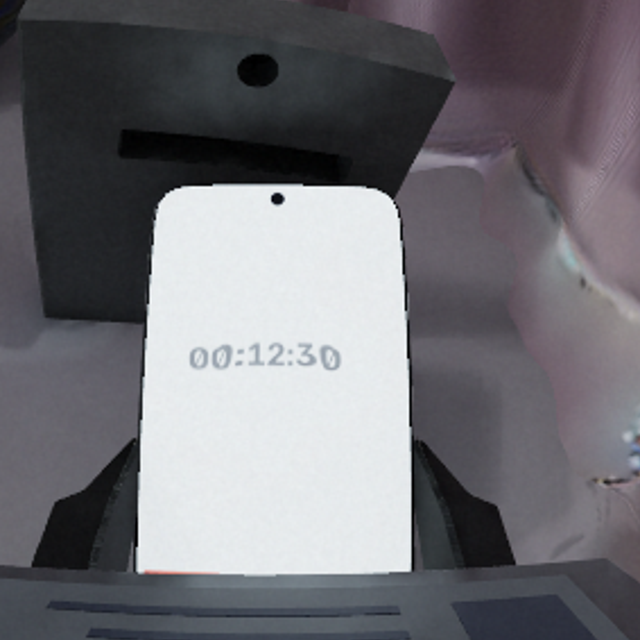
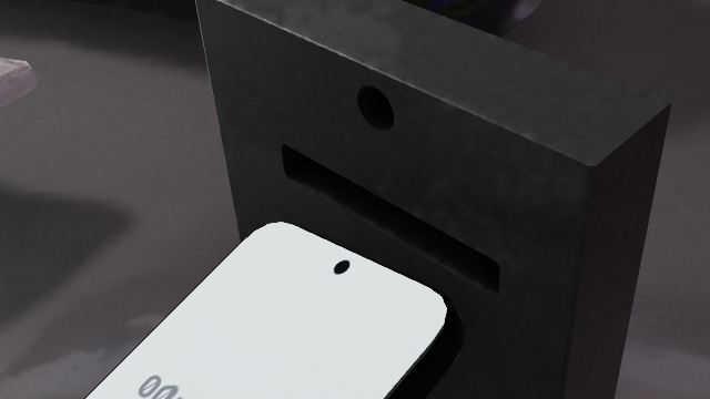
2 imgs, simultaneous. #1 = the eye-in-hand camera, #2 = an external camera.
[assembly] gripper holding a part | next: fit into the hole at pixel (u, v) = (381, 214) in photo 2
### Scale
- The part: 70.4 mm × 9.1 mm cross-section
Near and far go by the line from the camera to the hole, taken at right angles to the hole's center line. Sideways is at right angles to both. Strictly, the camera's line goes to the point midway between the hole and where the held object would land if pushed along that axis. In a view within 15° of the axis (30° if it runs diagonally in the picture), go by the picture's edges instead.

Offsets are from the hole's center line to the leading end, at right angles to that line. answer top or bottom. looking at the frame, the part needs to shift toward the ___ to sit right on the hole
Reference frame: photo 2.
top
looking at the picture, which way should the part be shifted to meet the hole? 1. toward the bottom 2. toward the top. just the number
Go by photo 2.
2
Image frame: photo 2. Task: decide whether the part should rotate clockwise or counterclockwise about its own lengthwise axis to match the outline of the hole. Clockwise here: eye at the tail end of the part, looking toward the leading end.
Clockwise
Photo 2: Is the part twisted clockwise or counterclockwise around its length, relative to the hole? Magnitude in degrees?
Counterclockwise, 14°
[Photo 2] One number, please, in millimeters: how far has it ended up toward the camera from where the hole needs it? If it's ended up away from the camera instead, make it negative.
+9 mm
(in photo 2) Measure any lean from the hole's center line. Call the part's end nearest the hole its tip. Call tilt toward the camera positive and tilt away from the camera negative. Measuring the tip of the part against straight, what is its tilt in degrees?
+13°
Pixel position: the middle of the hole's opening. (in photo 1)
(236, 154)
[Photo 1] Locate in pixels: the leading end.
(277, 189)
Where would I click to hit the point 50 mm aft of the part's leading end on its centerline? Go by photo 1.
(276, 355)
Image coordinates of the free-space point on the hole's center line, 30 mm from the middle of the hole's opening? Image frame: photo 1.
(239, 224)
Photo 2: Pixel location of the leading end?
(367, 262)
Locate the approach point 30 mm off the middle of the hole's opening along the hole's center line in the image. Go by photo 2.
(292, 279)
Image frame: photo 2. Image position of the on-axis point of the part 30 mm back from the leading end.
(278, 358)
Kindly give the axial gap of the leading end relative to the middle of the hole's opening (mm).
16 mm
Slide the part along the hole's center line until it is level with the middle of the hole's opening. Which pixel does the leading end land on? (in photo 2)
(414, 226)
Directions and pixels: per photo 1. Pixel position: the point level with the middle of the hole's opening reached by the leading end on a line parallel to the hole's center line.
(274, 153)
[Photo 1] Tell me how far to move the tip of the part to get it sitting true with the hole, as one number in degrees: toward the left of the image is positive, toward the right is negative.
4°
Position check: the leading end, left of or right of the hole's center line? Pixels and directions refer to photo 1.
Right
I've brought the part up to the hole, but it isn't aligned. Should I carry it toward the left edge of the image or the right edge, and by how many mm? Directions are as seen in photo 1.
The left edge, 11 mm
